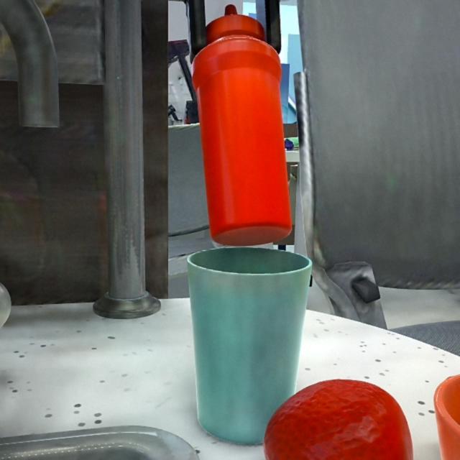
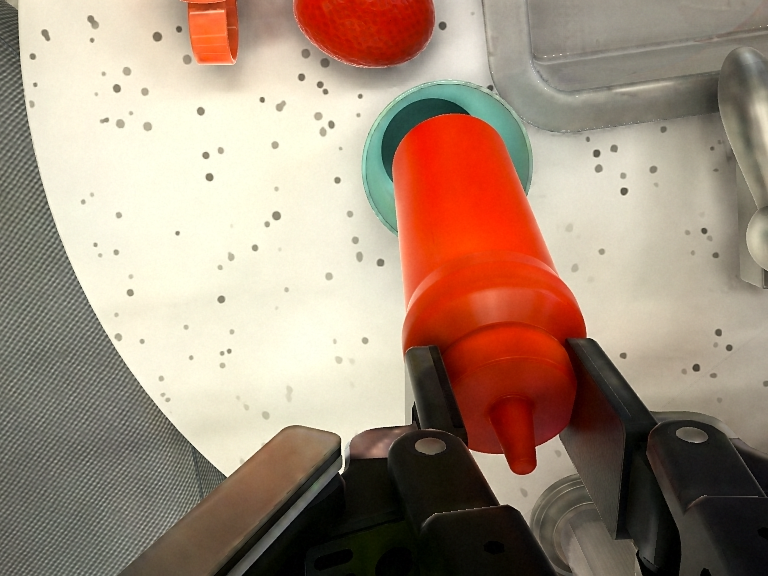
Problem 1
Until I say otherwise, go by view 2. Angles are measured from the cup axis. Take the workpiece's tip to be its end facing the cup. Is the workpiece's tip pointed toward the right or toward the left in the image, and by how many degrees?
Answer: Toward the left, 3°
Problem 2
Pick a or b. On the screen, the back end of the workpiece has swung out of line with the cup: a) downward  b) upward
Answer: a
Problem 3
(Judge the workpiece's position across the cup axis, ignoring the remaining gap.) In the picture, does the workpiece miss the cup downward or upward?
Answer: It misses upward in the picture.
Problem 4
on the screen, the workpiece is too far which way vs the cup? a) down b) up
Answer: b
